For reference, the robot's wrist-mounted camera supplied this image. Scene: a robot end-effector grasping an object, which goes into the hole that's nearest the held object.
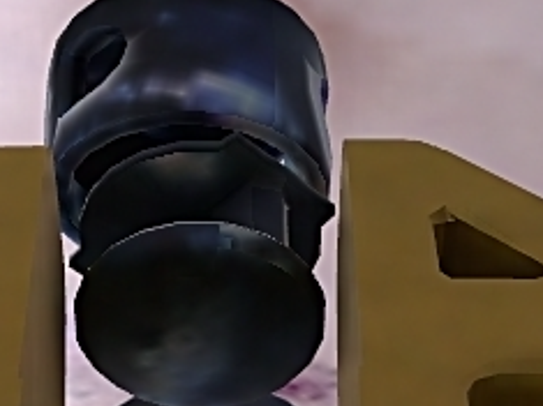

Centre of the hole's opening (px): (187, 201)
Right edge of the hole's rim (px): (306, 201)
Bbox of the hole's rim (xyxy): [69, 127, 305, 268]
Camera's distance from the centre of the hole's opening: 11.7 cm
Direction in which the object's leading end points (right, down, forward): [0.02, -0.66, 0.75]
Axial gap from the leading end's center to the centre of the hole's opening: 3 mm
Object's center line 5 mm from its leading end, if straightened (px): (200, 304)
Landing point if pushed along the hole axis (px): (200, 177)
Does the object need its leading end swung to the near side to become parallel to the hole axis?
Yes
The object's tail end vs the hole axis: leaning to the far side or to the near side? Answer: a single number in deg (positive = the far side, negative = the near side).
-10
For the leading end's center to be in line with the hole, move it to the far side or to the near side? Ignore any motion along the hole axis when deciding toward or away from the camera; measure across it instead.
Far side
